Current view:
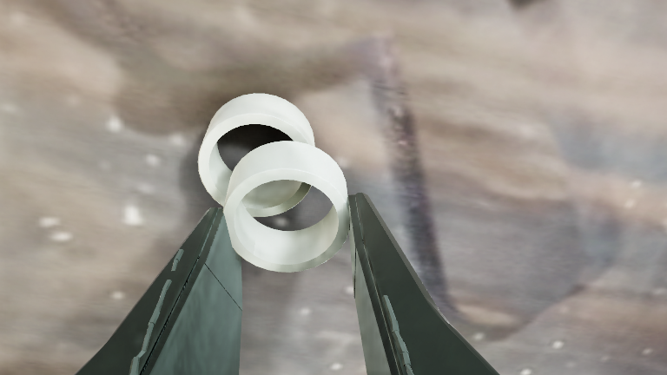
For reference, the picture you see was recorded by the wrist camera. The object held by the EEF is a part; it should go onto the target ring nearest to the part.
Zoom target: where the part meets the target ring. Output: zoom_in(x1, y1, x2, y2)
zoom_in(100, 55, 420, 375)
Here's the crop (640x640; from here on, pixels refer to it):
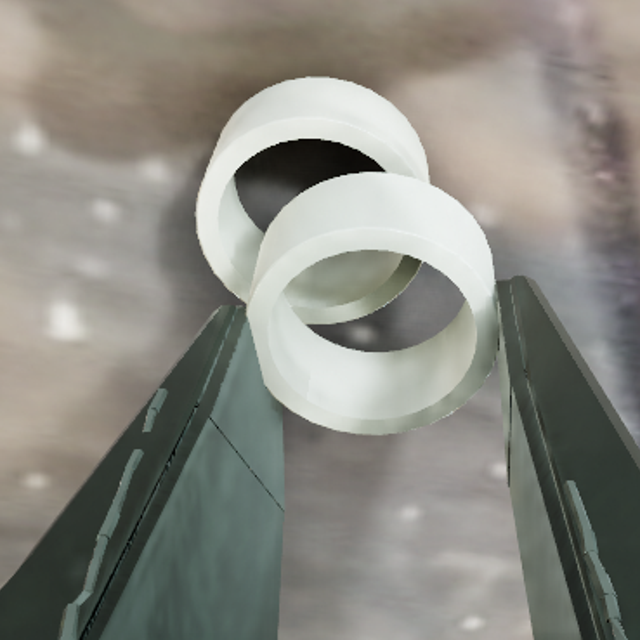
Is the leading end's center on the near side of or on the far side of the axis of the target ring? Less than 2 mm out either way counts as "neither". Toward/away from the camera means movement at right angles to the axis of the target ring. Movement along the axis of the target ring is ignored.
far side
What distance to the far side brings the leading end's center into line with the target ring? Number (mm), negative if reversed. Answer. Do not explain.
-3.0
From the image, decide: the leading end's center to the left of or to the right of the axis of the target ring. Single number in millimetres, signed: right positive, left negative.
6.0
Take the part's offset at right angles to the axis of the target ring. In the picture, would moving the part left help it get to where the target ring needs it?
Yes
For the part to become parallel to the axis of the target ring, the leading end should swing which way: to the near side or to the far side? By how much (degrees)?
3° to the far side
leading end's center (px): (376, 275)
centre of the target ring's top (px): (314, 227)
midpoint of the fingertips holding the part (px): (366, 278)
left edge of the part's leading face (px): (257, 264)
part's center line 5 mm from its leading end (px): (374, 306)
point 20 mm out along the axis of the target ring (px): (295, 349)
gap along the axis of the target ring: 2.6 mm
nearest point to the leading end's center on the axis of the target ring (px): (312, 240)
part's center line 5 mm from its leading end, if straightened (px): (375, 304)
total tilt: 3°
